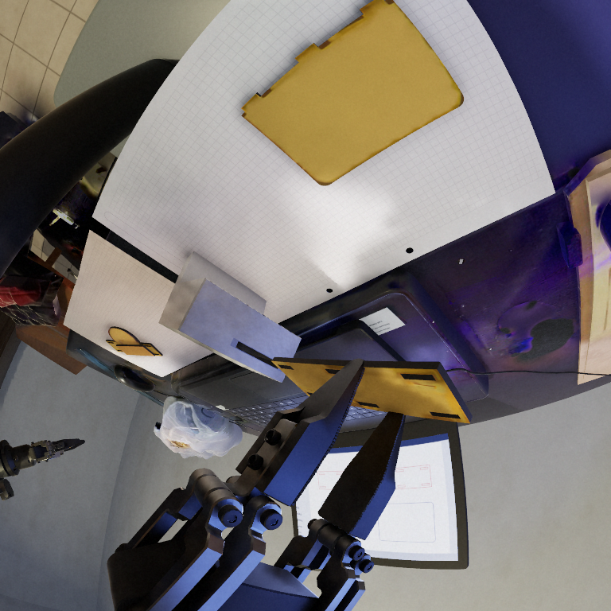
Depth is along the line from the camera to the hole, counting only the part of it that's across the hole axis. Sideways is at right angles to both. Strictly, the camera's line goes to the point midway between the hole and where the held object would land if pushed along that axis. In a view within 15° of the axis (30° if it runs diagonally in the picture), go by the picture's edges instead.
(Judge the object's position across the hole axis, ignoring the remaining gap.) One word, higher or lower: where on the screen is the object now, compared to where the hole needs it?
lower

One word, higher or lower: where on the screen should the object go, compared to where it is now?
higher

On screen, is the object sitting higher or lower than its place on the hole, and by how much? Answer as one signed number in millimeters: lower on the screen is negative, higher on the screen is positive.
-6.7 mm

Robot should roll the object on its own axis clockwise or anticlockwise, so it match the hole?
anticlockwise

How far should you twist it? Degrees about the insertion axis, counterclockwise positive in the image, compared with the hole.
+17

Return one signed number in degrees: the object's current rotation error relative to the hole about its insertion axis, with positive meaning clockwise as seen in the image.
17

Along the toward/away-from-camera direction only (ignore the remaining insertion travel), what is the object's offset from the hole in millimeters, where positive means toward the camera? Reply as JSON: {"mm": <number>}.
{"mm": -5.4}

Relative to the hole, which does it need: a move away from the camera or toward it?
toward

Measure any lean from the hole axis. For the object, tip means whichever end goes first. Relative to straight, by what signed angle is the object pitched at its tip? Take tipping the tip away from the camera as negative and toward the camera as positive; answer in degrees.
-5°

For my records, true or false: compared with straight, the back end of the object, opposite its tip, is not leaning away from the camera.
True

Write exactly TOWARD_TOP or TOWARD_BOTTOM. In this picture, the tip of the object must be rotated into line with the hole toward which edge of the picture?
TOWARD_TOP
